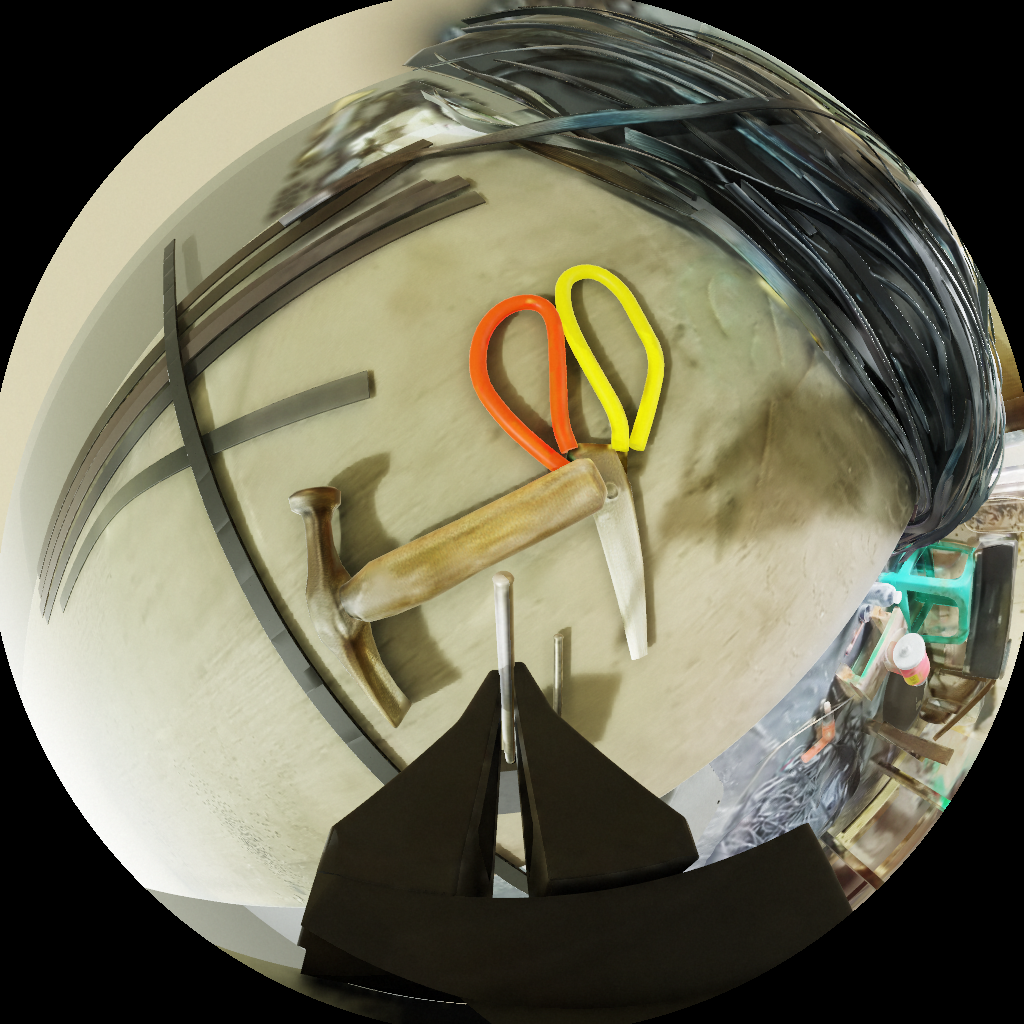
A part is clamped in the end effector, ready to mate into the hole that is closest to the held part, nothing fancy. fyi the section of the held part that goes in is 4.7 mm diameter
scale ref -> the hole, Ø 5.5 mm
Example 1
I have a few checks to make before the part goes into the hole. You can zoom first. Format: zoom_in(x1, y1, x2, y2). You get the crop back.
zoom_in(440, 670, 580, 810)
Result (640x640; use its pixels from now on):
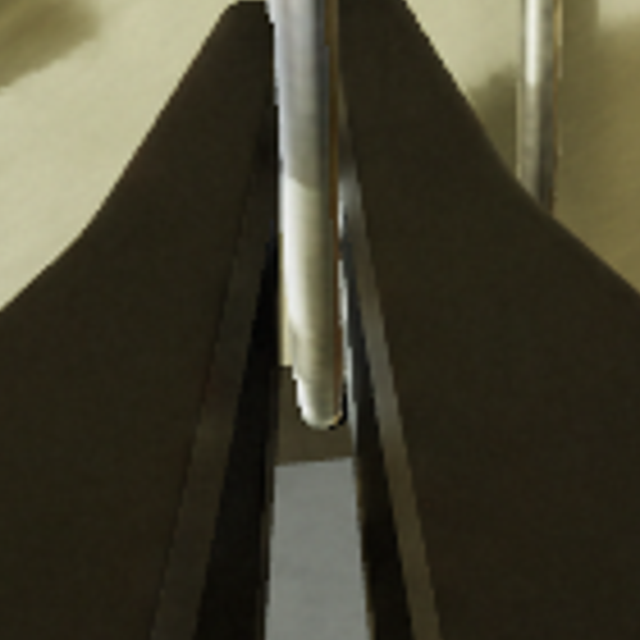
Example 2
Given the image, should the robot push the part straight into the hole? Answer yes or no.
No. Tilt the part's back end 15 degrees to the far side, pivoting on its leading end. Shift the part 10 mm to the far side. Then push it straight in.
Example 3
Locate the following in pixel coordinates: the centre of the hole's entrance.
(324, 409)
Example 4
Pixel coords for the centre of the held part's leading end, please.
(321, 411)
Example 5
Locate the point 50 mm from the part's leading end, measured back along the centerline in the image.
(308, 99)
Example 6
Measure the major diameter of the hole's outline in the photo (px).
56 px
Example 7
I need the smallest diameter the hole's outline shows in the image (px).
39 px
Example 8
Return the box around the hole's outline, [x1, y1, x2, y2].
[296, 389, 352, 428]
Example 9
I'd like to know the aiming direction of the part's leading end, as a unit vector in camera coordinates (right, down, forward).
[0.02, 0.91, 0.42]
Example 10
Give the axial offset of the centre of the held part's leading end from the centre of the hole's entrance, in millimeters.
11 mm
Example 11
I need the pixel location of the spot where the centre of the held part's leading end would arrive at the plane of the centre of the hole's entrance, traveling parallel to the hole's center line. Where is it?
(323, 479)
